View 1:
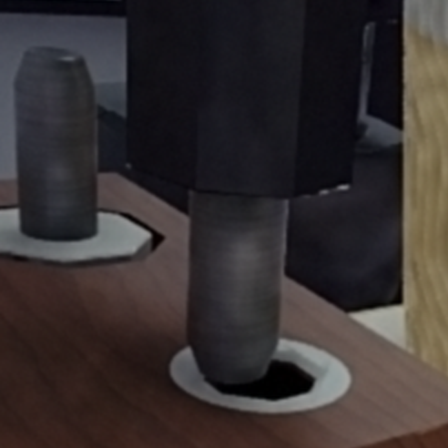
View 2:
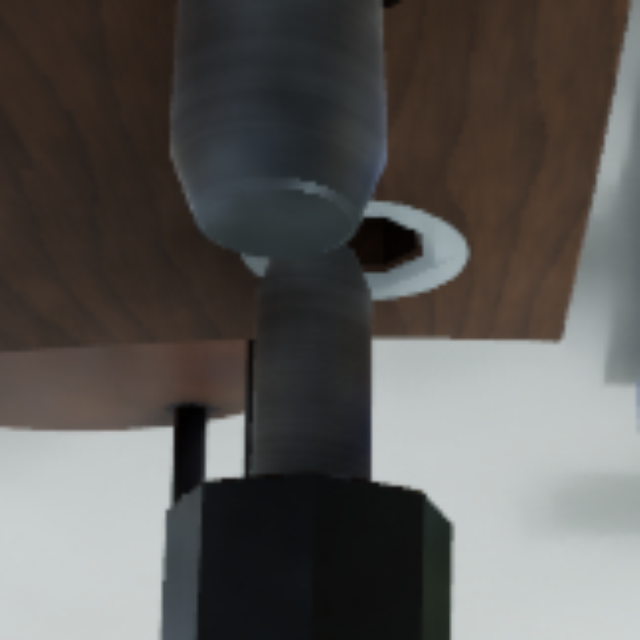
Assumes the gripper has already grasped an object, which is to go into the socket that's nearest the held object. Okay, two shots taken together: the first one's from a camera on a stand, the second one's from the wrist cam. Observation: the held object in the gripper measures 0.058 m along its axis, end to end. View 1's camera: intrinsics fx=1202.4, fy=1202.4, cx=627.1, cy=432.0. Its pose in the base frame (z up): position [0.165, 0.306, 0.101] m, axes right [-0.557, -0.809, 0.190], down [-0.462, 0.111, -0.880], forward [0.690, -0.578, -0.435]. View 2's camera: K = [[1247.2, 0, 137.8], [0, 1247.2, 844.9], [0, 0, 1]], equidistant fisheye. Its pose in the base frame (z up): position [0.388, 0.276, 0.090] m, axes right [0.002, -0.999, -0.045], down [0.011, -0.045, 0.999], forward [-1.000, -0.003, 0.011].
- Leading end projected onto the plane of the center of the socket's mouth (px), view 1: [231, 374]
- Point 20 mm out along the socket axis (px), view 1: [272, 206]
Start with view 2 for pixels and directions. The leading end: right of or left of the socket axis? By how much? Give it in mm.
Left, 3 mm
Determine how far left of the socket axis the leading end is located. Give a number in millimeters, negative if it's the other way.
3
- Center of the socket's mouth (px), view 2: [353, 253]
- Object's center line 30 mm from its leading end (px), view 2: [307, 582]
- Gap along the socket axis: 0 mm
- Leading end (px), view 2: [314, 254]
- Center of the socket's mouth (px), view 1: [261, 372]
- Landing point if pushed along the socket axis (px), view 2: [314, 249]
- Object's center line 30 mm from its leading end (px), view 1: [243, 108]
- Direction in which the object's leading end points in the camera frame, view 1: [-0.18, 0.88, 0.43]
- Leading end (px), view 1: [232, 370]
